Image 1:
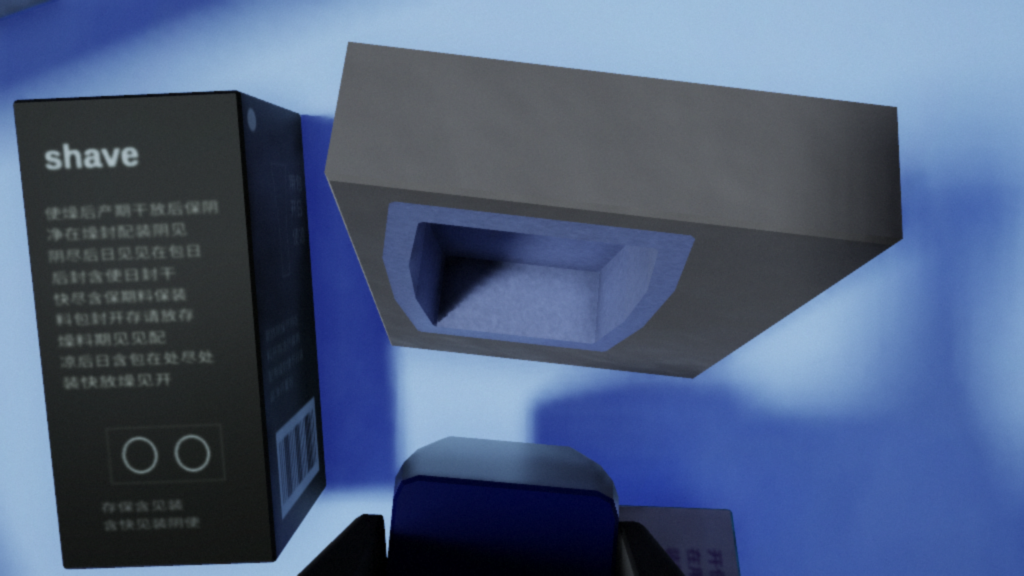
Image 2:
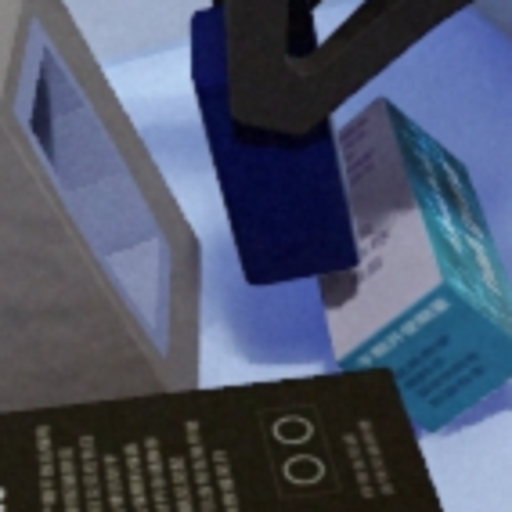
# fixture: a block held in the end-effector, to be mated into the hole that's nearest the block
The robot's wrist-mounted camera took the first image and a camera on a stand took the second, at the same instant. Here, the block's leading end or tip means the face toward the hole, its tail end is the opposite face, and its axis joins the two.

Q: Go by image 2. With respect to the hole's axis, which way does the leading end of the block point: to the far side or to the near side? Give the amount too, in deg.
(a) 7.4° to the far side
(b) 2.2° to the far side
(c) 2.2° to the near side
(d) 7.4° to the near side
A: d
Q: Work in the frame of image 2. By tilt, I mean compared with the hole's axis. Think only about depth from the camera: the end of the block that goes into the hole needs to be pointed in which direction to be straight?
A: Away from the camera
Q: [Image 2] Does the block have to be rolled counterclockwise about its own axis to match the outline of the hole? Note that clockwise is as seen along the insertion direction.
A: No
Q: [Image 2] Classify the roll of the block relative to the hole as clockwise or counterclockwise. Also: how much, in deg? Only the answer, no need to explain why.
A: Counterclockwise, 2.2°
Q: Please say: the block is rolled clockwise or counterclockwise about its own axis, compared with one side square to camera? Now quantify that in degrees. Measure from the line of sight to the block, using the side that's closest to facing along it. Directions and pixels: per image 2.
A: Counterclockwise, 35.2°
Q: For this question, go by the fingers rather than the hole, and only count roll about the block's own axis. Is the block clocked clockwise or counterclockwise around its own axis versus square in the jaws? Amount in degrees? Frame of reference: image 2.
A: Clockwise, 0.6°
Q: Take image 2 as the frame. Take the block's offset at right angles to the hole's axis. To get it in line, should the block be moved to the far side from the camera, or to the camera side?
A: To the camera side, 1 mm.
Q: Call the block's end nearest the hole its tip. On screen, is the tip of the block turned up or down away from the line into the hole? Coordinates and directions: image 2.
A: up
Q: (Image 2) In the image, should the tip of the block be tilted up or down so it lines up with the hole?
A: down
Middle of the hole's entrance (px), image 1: [523, 295]
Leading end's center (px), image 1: [509, 457]
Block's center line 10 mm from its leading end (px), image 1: [503, 526]
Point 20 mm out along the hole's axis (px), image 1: [511, 423]
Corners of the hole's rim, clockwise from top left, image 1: [399, 219], [677, 250], [605, 345], [421, 324]
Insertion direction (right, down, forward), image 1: [0.10, -0.95, 0.29]
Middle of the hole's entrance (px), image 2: [99, 187]
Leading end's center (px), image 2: [217, 151]
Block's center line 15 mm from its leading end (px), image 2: [292, 137]
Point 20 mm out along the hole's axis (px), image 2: [190, 153]
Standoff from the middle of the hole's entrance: 25 mm
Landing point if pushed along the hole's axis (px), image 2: [104, 194]
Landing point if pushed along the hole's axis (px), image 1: [524, 298]
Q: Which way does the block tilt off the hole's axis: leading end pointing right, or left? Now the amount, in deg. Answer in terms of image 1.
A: Left, 0.8°
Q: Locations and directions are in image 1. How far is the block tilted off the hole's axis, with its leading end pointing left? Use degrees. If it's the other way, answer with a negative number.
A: 0.8
